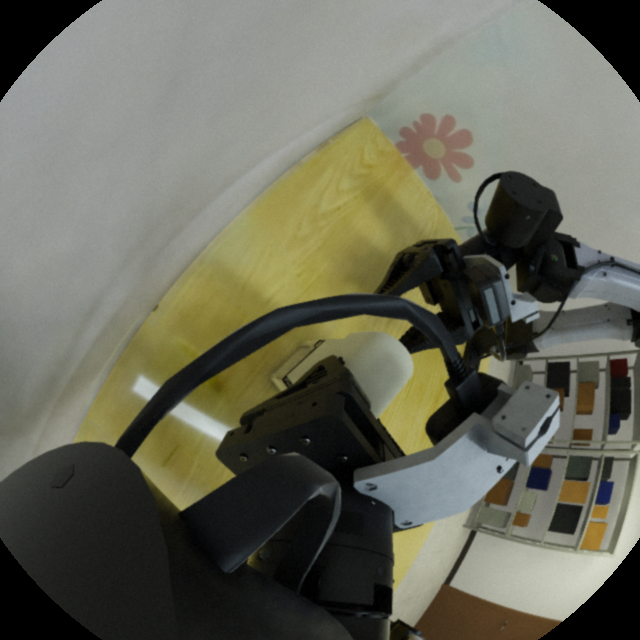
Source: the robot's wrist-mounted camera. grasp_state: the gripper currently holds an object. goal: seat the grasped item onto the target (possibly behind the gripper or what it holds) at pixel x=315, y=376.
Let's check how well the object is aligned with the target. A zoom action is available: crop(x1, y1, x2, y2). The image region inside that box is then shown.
crop(230, 240, 410, 420)
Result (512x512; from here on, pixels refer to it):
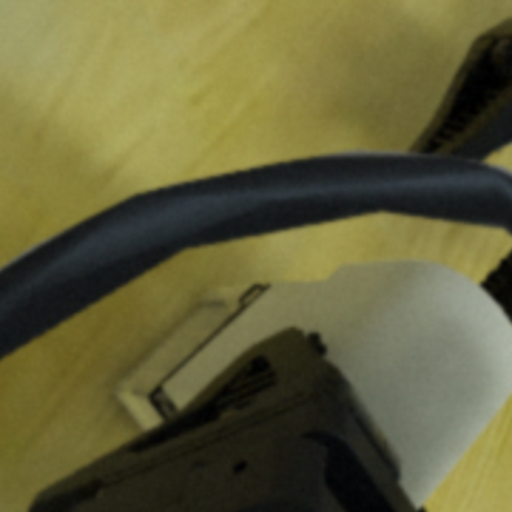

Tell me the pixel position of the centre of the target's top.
(243, 388)

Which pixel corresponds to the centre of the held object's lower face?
(259, 391)

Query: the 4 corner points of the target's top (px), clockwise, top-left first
(141, 391), (261, 278), (330, 383), (225, 497)

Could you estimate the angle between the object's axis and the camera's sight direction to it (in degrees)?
33°

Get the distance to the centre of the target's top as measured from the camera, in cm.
25.1 cm

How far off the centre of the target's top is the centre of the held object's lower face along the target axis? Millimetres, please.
16 mm

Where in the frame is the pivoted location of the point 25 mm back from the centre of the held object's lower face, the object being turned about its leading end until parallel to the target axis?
(309, 398)

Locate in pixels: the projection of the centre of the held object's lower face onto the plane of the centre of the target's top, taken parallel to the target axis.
(231, 387)

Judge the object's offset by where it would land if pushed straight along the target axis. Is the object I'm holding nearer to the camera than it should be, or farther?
It's nearer than it should be.

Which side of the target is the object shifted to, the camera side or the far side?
The camera side, 4 mm.

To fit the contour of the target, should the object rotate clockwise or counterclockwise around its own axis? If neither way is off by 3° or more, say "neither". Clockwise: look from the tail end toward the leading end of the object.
neither

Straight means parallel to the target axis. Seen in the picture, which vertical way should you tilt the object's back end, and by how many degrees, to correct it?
Up, 2°

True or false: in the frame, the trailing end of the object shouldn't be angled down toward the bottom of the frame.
True

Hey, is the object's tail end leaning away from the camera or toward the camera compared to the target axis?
Toward

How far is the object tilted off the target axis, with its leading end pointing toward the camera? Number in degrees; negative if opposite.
-2
